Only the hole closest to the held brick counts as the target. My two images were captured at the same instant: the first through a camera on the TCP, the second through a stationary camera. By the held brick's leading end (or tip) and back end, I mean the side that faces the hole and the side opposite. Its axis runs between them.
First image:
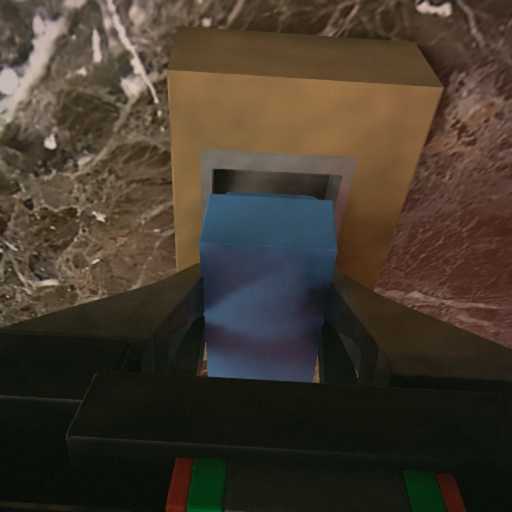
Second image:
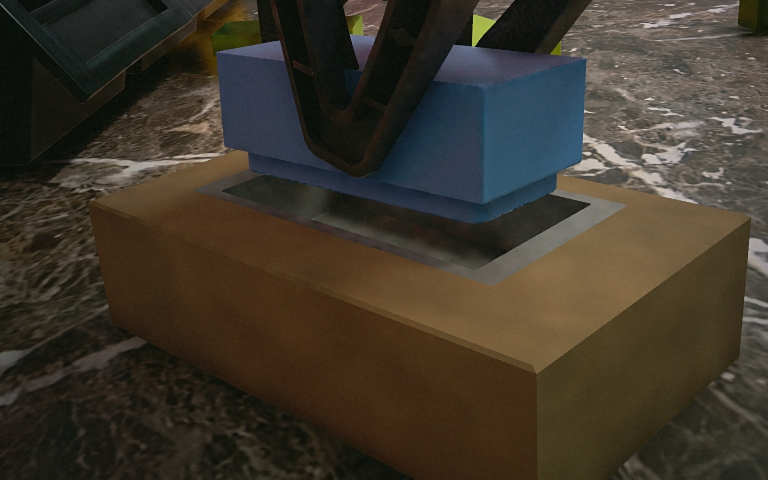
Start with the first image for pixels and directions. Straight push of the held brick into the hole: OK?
No. Tilt the held brick's back end 4° to the right, pivoting on its leading end. Turn it 3° clockwise, as seen from its back end. Then slide it straight in.
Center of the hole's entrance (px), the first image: (266, 262)
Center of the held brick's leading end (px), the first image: (266, 271)
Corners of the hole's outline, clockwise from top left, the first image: (212, 168), (342, 175), (306, 331), (209, 328)
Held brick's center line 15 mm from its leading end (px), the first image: (264, 309)
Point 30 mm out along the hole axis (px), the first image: (270, 341)
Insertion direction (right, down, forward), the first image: [-0.02, -0.69, 0.73]
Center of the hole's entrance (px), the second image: (395, 197)
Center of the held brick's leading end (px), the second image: (395, 178)
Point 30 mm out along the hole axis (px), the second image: (384, 42)
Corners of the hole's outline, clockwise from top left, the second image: (220, 191), (340, 145), (592, 203), (475, 270)
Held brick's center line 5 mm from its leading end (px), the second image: (394, 153)
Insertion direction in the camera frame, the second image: [0.07, 0.92, 0.40]
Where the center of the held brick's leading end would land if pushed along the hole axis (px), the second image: (396, 196)
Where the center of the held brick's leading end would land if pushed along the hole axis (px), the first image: (266, 262)
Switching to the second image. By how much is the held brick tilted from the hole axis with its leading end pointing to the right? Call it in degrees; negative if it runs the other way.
-3
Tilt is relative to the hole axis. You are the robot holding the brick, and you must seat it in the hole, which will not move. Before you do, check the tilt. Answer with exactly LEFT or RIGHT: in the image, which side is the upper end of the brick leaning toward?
RIGHT
